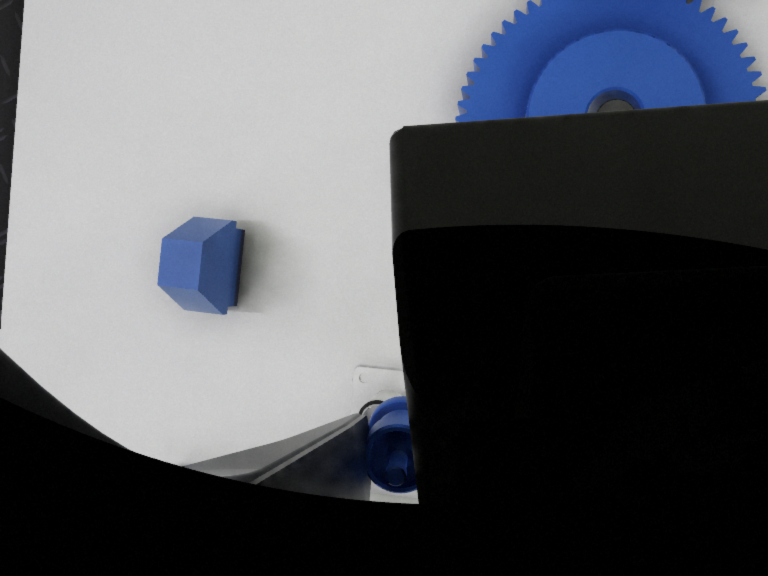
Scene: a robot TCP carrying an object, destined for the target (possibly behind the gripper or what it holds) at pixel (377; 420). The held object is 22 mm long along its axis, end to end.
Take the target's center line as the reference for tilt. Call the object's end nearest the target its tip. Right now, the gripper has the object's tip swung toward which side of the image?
Left
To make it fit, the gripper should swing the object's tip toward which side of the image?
Right
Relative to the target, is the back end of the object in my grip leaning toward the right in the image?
Yes
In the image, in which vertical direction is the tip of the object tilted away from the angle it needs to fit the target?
Up
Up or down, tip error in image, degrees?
Up 9°
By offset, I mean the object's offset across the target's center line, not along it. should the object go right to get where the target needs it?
no
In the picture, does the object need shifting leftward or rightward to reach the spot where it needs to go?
It needs shifting leftward.
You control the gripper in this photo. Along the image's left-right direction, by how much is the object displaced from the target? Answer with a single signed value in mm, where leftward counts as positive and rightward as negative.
-6 mm
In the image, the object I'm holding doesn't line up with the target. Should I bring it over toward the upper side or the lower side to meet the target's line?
upper
